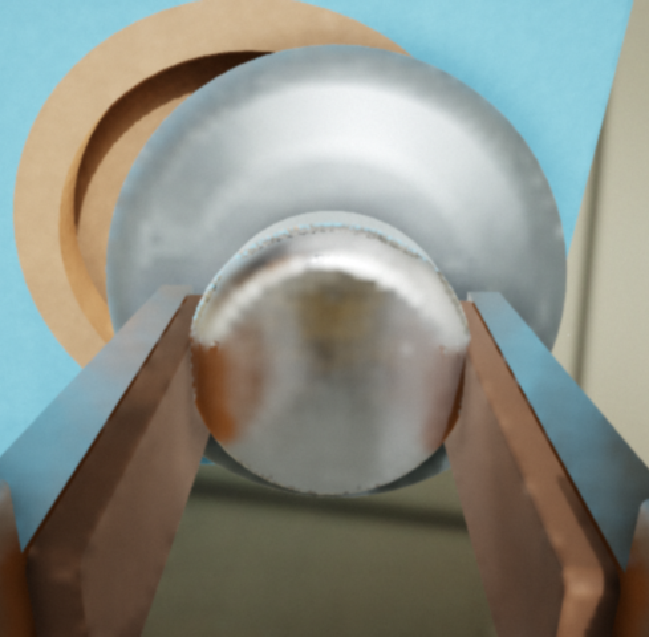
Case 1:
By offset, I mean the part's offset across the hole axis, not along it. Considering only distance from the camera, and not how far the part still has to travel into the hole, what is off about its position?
It is too close to the camera

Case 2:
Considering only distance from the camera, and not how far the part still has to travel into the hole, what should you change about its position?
Move it farther from the camera

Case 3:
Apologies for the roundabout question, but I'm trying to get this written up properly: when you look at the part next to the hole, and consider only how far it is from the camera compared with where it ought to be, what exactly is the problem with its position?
It's too close to the camera

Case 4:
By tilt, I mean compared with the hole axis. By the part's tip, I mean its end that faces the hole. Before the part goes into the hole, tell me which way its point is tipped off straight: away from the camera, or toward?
Away

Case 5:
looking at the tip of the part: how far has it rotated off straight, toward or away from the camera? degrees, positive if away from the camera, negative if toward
+16°

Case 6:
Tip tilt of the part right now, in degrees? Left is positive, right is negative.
-5°

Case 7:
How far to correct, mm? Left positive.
12.4 mm
